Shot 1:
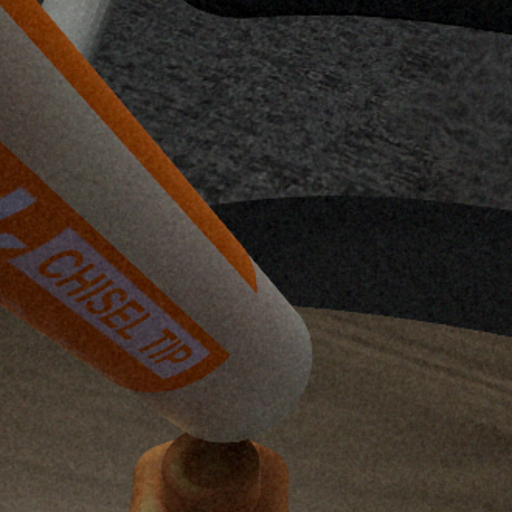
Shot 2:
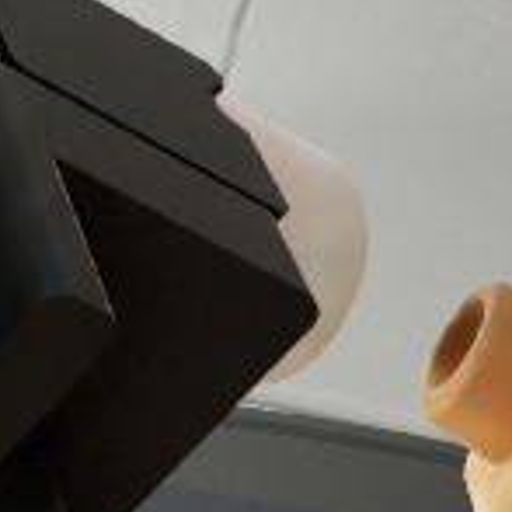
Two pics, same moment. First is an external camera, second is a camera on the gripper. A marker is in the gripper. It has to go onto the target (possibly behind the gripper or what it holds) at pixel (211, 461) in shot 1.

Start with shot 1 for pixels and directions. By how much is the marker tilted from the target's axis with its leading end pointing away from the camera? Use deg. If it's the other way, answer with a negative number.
17
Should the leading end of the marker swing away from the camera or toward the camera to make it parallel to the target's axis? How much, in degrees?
17° toward
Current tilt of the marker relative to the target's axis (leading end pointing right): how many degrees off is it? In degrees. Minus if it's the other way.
24
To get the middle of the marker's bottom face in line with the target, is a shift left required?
yes
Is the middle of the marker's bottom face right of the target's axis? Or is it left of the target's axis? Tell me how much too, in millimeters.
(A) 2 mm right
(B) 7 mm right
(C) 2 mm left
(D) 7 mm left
A
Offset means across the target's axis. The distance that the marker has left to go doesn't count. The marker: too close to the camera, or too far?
Too far
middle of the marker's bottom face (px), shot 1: (235, 366)
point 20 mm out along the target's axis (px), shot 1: (213, 347)
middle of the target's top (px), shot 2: (456, 343)
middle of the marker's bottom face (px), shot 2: (277, 267)
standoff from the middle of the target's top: 11 mm
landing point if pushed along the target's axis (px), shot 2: (424, 360)
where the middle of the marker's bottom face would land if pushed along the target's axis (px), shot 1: (233, 427)
